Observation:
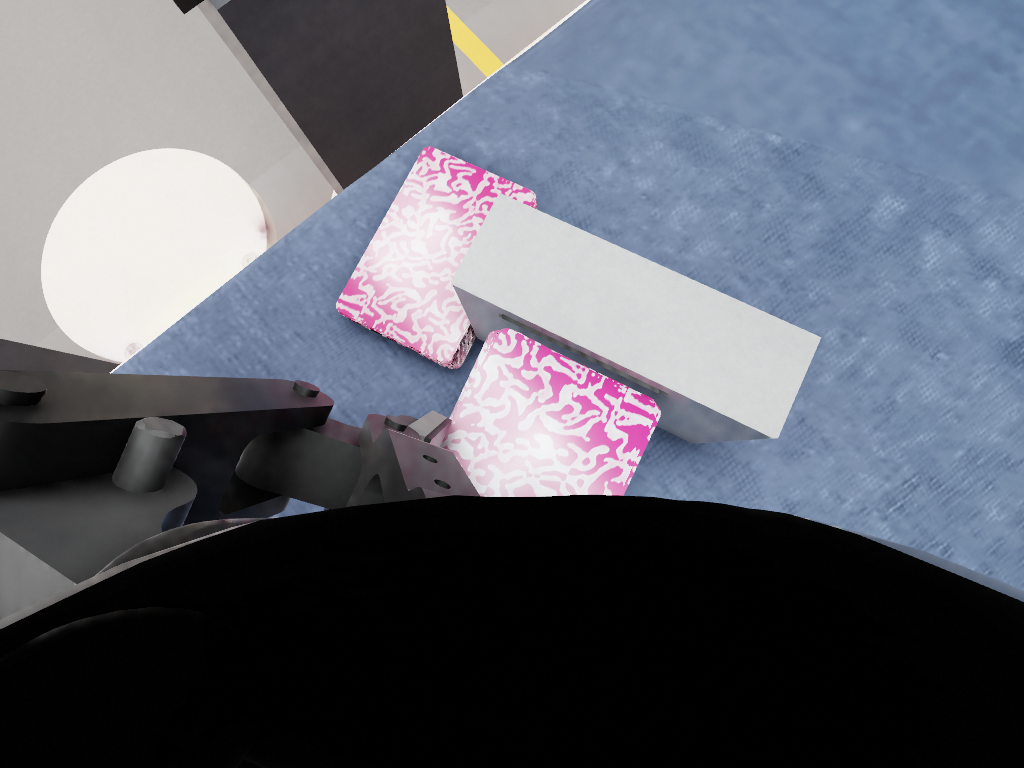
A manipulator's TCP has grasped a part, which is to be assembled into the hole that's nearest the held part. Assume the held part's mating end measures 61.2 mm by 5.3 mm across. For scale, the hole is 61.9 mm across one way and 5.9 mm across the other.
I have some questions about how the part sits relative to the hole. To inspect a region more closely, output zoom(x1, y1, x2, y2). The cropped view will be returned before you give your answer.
zoom(400, 300, 720, 620)
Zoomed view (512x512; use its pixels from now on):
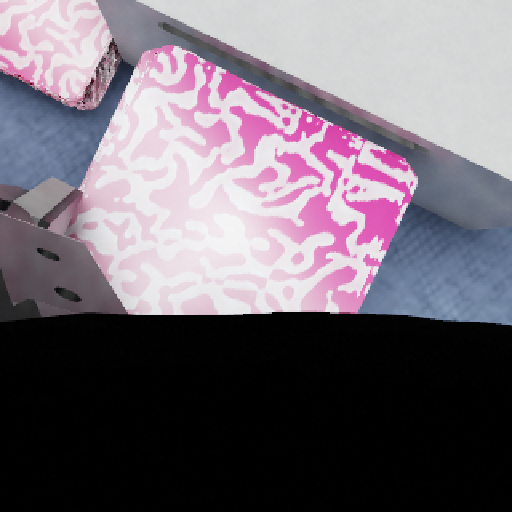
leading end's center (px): [286, 101]
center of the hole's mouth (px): [290, 87]
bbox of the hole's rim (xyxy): [156, 23, 434, 153]
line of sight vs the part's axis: 77 degrees
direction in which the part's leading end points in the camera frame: [0.43, -0.89, 0.13]
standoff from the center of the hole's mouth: 2.9 mm
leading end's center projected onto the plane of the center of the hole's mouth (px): [292, 88]
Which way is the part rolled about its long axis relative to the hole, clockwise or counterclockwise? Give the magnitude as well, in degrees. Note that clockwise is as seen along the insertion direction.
7 degrees clockwise
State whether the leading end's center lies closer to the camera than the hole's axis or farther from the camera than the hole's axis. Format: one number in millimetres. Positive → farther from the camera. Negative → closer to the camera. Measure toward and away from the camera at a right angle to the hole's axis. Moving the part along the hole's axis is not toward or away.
0.5
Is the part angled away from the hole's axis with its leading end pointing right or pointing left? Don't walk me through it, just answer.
left
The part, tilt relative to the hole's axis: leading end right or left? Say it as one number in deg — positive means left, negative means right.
2
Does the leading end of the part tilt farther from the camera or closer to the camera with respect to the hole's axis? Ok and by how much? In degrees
1 degree farther
